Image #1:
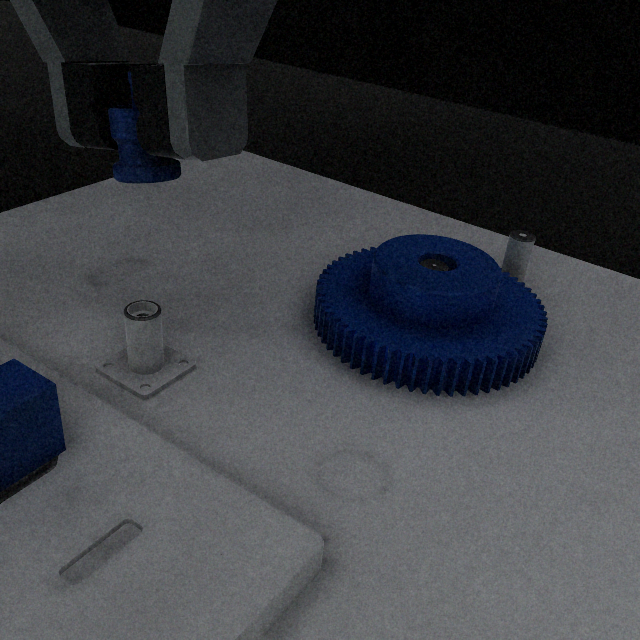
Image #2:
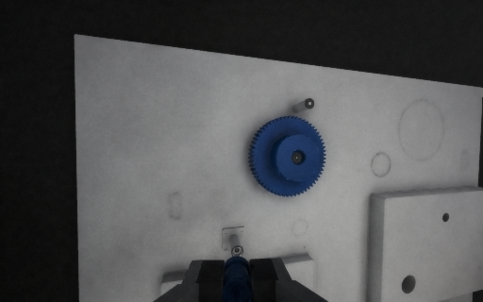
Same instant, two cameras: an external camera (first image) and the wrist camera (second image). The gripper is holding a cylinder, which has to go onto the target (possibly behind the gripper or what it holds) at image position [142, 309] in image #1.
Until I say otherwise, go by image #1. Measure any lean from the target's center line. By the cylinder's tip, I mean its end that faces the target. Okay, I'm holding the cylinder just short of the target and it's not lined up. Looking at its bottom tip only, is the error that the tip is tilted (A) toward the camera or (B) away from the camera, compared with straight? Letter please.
A
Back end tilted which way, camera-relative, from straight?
Away from the camera.
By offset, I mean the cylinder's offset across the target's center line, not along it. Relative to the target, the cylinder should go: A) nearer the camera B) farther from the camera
A
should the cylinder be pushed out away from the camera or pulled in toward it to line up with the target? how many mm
pulled in toward the camera, 10.4 mm
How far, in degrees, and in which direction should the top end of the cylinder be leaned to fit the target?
3° to the right
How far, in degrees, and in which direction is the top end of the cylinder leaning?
3° to the left
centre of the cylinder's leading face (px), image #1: (148, 178)
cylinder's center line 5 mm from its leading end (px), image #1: (145, 154)
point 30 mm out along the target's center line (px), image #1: (134, 183)
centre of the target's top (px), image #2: (237, 252)
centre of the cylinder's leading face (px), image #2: (236, 270)
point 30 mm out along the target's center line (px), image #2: (249, 290)
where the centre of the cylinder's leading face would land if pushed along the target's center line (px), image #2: (229, 239)
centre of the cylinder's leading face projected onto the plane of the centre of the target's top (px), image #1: (154, 285)
